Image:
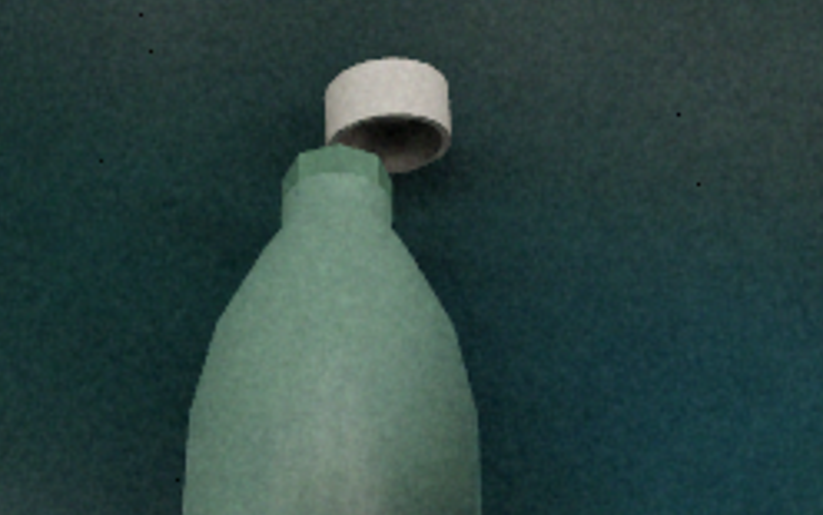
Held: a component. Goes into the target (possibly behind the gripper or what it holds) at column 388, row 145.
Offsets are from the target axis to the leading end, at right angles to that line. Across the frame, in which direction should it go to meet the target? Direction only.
right
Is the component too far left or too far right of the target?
left
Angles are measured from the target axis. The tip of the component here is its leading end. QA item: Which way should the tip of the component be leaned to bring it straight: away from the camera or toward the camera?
The tip should be leaned 13° toward the camera.
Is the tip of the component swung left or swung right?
It's swung right.
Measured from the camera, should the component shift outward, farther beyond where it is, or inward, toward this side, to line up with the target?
Outward
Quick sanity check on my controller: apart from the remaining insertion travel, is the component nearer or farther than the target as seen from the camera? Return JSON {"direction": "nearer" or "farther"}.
{"direction": "nearer"}
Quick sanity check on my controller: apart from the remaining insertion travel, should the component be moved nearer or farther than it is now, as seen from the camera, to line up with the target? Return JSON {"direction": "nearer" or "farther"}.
{"direction": "farther"}
